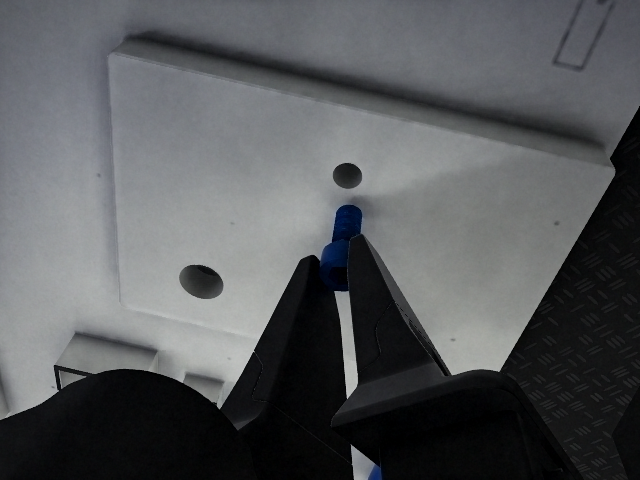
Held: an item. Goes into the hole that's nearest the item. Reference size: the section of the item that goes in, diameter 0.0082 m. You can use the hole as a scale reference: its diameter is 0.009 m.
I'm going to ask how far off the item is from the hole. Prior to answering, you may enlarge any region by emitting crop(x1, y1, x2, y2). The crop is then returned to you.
crop(250, 130, 440, 320)
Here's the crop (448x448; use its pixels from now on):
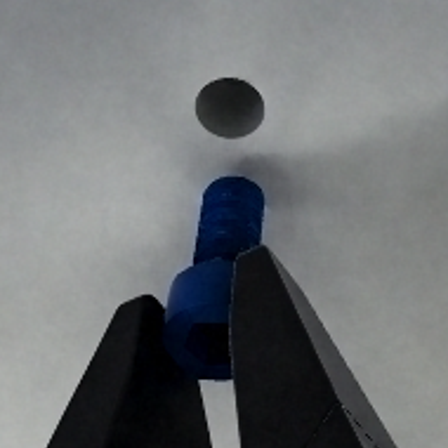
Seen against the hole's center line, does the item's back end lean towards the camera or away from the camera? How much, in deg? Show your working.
If it were straight, the item would be seen about 35° from end-on
It's seen about 38° from end-on
Its back end leans 38 - 35 = 3° away from the camera, so its leading end points towards the camera
Final answer: Away, 3°
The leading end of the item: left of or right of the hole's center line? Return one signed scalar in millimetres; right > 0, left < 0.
2.7
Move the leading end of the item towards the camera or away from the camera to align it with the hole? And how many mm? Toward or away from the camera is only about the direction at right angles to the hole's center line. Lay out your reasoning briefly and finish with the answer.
Leading end at (234, 197), hole at (229, 109)
Gap along the axis ≈ 4.3 mm
Pushed straight in, it lands at (237, 180)
Its miss has a component of 68.7 px away from the camera
Scale that way ≈ 6.31 px/mm
Offset = 68.7 / 6.31 = 10.9 mm
Final answer: Towards, 10.9 mm
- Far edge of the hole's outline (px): (224, 137)
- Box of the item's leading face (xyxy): [203, 173, 264, 221]
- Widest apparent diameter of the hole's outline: 68 px
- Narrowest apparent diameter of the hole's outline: 58 px
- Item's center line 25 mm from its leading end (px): (217, 325)
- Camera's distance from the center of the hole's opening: 18.0 cm
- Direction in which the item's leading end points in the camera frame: [0.12, -0.65, 0.75]
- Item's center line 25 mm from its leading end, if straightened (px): (213, 315)
